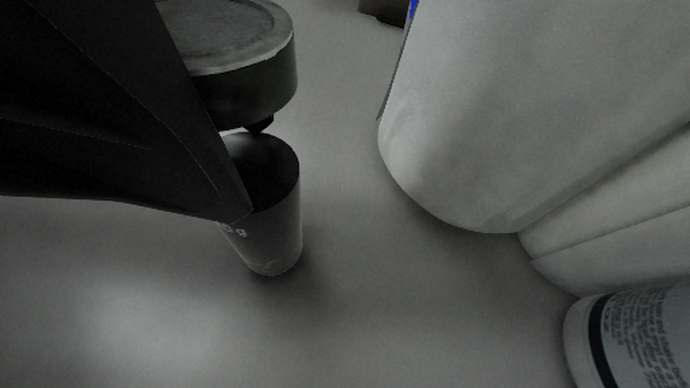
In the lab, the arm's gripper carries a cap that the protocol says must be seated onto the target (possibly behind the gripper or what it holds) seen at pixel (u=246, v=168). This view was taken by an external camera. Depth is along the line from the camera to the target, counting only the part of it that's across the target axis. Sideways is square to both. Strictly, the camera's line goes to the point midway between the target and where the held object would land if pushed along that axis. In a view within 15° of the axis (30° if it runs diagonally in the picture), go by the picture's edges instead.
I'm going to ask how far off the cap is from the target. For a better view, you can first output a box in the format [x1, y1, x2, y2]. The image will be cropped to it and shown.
[60, 0, 360, 300]
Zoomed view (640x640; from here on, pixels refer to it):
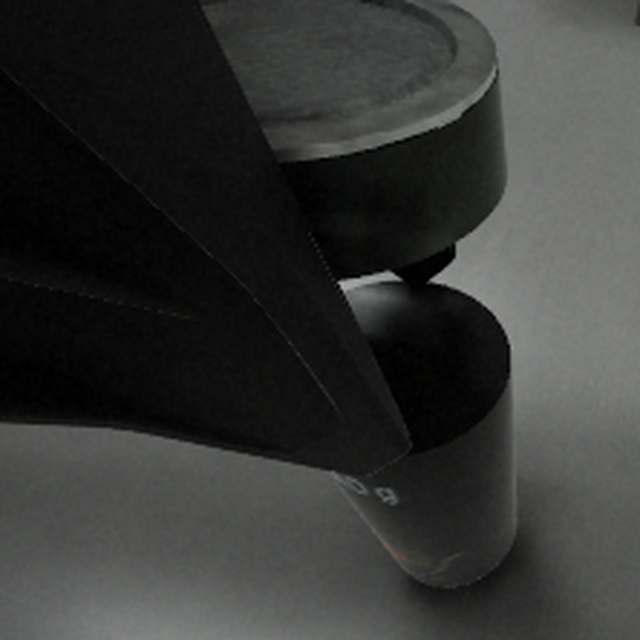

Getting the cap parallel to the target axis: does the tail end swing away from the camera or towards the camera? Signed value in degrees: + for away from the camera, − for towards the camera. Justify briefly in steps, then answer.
If it were straight, the cap would be seen about 58° from end-on
It's seen about 62° from end-on
Its tail end leans 62 - 58 = 4° away from the camera, so its lower end points towards the camera
Answer: -4
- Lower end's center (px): [334, 169]
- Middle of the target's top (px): [397, 358]
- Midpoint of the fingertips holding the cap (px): [418, 345]
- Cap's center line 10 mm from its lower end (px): [298, 74]
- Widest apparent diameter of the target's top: 241 px
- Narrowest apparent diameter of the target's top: 177 px
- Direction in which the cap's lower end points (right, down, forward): [-0.09, 0.57, 0.82]
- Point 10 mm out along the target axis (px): [384, 320]

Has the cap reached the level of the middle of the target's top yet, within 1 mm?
No
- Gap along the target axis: 36.3 mm
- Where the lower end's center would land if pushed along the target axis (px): [399, 358]
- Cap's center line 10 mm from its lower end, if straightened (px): [302, 77]
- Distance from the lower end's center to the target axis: 0.4 mm
